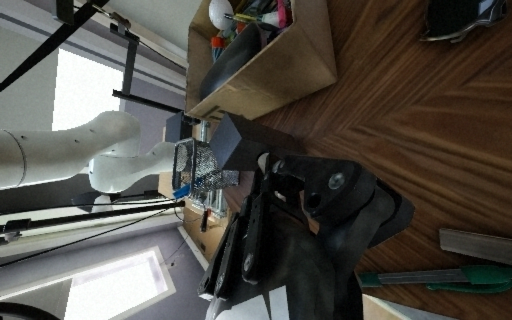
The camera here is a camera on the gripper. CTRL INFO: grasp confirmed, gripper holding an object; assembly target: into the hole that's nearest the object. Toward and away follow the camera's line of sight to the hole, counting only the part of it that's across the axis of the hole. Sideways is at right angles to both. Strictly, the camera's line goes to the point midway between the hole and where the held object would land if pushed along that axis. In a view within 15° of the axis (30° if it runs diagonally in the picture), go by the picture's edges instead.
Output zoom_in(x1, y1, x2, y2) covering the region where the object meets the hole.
zoom_in(220, 110, 320, 210)
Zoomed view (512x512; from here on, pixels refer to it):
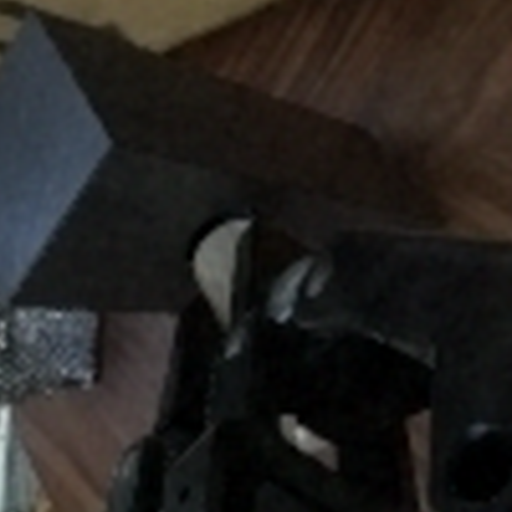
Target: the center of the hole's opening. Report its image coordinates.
[223, 237]
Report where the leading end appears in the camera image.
[227, 247]
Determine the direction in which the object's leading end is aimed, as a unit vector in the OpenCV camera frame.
[-0.39, -0.70, 0.60]
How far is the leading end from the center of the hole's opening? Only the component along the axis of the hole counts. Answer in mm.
3.2 mm
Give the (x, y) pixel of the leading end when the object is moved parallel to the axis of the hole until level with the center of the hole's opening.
[220, 236]
